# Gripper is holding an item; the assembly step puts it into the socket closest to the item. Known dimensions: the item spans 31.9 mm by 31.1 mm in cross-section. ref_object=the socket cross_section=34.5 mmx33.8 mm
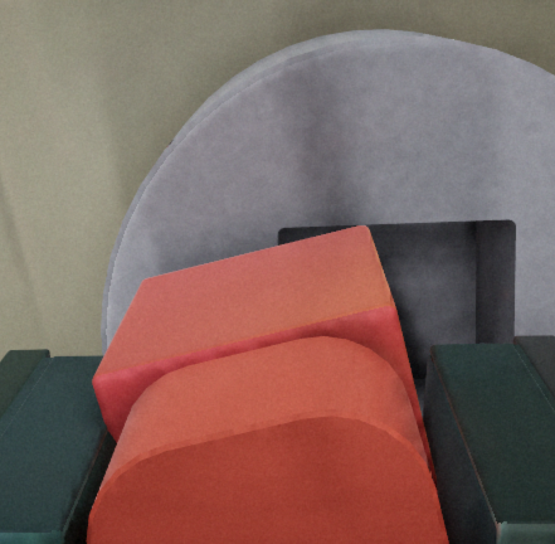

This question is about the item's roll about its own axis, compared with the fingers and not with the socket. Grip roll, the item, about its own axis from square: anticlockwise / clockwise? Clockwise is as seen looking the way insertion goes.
Anticlockwise
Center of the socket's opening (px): (397, 340)
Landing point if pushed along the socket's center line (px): (282, 338)
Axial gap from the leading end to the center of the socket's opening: 11.1 mm
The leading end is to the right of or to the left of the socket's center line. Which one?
Left
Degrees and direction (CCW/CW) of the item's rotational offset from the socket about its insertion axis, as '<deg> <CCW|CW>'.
12 CCW
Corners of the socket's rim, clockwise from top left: (277, 227), (516, 219), (512, 447), (285, 454)
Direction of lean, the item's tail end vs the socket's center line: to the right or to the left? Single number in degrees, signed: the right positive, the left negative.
-1
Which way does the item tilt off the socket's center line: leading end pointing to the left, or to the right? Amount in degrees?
1° right
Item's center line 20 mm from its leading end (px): (281, 418)
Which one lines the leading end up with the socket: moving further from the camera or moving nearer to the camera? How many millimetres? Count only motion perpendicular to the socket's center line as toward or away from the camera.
3.4 mm further
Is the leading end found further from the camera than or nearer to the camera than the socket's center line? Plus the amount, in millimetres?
3.4 mm nearer
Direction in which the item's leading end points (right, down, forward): [0.01, -0.24, 0.97]
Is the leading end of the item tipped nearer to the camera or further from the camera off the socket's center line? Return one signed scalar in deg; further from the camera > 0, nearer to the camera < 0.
0
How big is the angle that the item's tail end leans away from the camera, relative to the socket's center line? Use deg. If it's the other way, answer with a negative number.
0
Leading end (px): (282, 362)
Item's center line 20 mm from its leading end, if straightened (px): (283, 417)
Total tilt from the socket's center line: 1°
